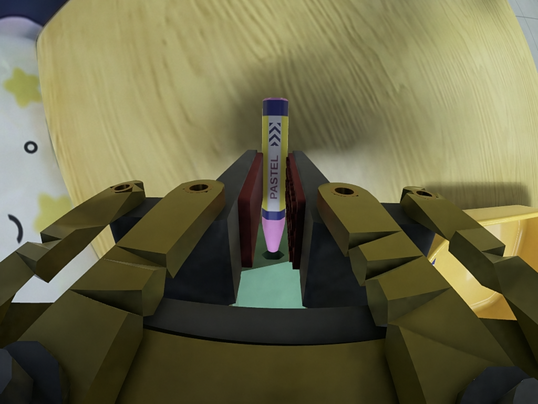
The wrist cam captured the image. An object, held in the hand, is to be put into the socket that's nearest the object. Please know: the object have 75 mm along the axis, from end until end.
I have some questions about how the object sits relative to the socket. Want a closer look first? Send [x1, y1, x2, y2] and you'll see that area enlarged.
[200, 140, 350, 290]
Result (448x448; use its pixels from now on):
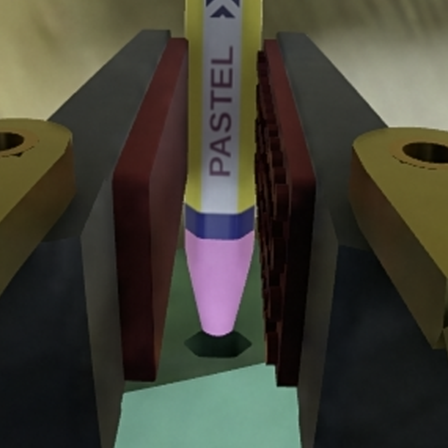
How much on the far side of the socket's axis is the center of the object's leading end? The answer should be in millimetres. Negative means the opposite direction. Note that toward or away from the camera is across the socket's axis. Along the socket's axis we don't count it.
-3
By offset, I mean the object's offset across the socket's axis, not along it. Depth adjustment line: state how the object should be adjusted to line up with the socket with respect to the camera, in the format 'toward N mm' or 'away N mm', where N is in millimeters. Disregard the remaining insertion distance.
away 3 mm
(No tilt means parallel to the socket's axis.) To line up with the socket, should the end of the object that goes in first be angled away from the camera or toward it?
toward
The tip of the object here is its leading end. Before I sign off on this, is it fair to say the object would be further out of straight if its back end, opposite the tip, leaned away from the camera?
No
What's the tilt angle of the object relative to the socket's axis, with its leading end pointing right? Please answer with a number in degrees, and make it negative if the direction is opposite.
-0.8
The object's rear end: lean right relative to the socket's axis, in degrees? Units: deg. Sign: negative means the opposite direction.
0.8
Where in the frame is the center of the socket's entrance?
[217, 343]
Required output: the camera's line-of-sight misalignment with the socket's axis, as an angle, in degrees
63.2°
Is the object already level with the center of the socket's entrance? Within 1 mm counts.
No
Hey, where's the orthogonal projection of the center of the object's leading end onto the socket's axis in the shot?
[217, 323]
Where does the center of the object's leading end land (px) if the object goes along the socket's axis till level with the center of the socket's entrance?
[217, 351]
